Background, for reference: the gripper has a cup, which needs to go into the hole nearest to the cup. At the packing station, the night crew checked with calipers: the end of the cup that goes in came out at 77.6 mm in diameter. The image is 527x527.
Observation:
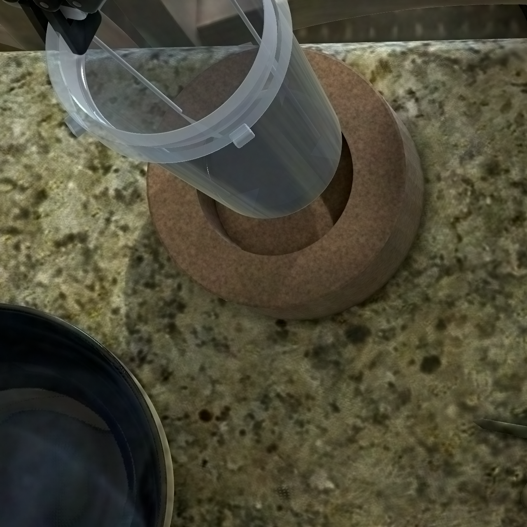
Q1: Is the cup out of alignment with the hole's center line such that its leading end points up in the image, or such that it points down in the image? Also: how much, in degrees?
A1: Down, 7 deg
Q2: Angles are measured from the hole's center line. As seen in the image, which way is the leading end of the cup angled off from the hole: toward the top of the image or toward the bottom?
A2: bottom
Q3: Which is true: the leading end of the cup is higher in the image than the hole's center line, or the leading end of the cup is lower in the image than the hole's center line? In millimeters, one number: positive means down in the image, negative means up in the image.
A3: -11.0
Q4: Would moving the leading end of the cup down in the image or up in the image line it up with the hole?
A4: Down
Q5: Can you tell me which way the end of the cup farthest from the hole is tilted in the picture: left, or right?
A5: Left
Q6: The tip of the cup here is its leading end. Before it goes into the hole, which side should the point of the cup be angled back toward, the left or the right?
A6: It should be angled back toward the left.
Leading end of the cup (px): (272, 149)
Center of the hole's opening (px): (273, 175)
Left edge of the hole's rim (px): (195, 178)
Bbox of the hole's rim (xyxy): [195, 96, 352, 255]
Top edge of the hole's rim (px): (273, 96)
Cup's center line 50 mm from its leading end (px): (241, 116)
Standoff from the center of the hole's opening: 10.3 mm
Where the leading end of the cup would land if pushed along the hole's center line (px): (277, 153)
